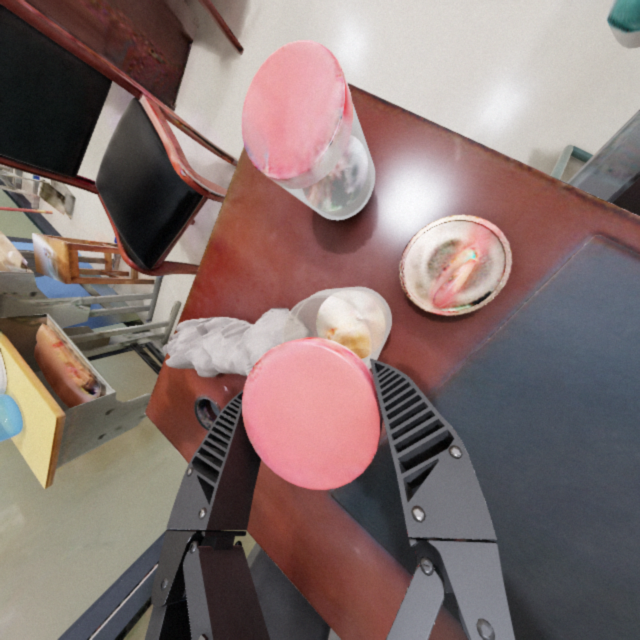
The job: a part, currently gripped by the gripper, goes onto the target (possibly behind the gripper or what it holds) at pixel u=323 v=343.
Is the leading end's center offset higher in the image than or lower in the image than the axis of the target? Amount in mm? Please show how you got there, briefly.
Leading end at (314, 403), target at (323, 343)
Gap along the axis ≈ 31.6 mm
Pushed straight on, it lands at (333, 380)
Its miss has a component of 35.2 px down in the image
Scale that way ≈ 1.42 px/mm
Offset = 35.2 / 1.42 = 24.8 mm
Answer: 24.8 mm lower
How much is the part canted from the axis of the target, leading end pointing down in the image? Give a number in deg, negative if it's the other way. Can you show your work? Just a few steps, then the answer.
Leading end at (314, 403)
10 mm back along its center line: (307, 410)
If it were straight, that would be at (306, 413)
The difference has a component of 2.5 px up in the image
At about 1.82 px/mm, that's 2.5 / 1.82 = 1.4 mm
Its back end leans asin(1.4 / 10) = 8° that way, so its leading end points down in the image
Answer: 8
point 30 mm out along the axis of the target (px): (303, 357)
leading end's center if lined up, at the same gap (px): (301, 358)
